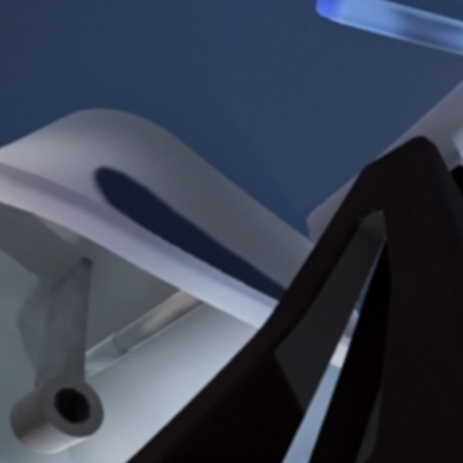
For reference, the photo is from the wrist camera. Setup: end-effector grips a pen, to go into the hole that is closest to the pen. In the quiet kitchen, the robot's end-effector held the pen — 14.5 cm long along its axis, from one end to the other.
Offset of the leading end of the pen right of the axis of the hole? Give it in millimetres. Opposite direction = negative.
-2.0
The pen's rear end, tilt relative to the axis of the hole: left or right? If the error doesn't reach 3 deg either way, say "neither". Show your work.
Leading end at [322, 237]
30 mm back along its center line: [435, 145]
If it were straight, that would be at [436, 146]
The difference has a component of 0.9 px left
At about 5.26 px/mm, that's 0.9 / 5.26 = 0.2 mm
Its rear end leans asin(0.2 / 30) = 0° that way
Final answer: neither
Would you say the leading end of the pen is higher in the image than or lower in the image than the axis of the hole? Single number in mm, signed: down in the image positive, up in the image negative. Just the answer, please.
4.6
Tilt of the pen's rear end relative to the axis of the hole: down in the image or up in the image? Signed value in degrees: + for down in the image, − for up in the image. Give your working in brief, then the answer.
Leading end at [322, 237]
30 mm back along its center line: [435, 145]
If it were straight, that would be at [436, 146]
The difference has a component of 0.5 px up in the image
At about 2.94 px/mm, that's 0.5 / 2.94 = 0.2 mm
Its rear end leans asin(0.2 / 30) = 0° that way
Final answer: 0
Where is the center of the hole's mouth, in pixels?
[72, 405]
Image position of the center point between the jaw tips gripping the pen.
[417, 167]
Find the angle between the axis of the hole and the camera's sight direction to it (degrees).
28 deg
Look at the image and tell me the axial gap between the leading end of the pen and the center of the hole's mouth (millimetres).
129.1 mm
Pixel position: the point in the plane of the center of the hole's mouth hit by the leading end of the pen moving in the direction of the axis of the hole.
[62, 412]
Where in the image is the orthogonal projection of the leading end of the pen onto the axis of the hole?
[332, 229]
